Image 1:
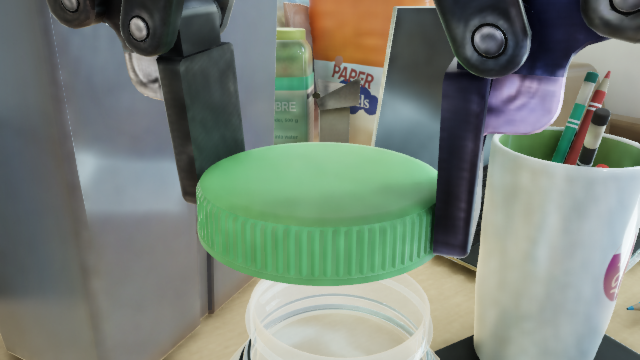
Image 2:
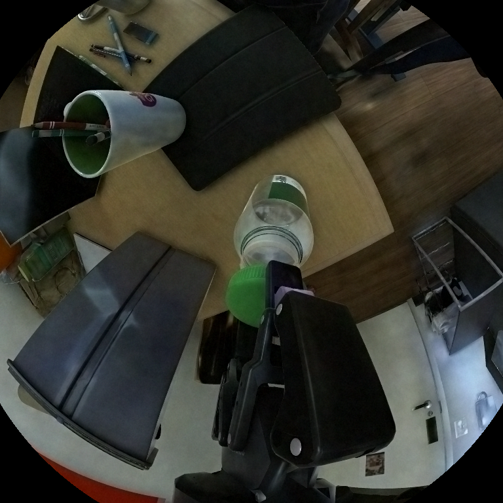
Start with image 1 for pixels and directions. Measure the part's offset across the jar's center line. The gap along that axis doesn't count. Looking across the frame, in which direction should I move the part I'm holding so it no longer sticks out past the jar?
To the right.
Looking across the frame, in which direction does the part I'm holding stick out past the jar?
To the left.
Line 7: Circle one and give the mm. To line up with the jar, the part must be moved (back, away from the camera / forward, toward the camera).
Back, away from the camera, 1 mm
